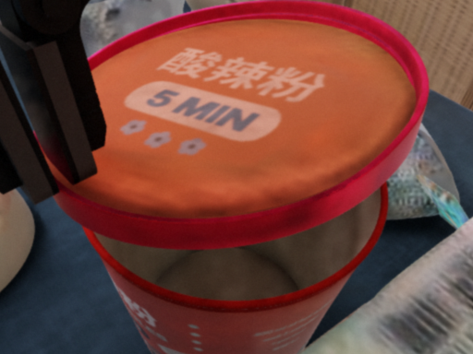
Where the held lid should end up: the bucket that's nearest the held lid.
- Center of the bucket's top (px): (232, 173)
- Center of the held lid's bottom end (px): (225, 117)
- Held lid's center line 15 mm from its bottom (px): (220, 76)
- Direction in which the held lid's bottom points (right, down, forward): [0.12, 0.73, 0.68]
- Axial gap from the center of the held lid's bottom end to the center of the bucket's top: 22.2 mm
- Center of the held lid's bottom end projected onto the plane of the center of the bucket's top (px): (224, 165)
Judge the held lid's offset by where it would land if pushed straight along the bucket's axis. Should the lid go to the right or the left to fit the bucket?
It should go to the right.
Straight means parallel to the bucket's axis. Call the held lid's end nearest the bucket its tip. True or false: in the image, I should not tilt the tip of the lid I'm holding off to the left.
False
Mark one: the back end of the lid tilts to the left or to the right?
left
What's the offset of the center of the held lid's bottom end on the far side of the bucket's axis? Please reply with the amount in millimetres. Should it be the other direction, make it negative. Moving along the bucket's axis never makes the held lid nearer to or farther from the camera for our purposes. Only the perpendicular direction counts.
3.9
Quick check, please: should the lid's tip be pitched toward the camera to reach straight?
No
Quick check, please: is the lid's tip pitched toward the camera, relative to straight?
Yes
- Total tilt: 9.8°
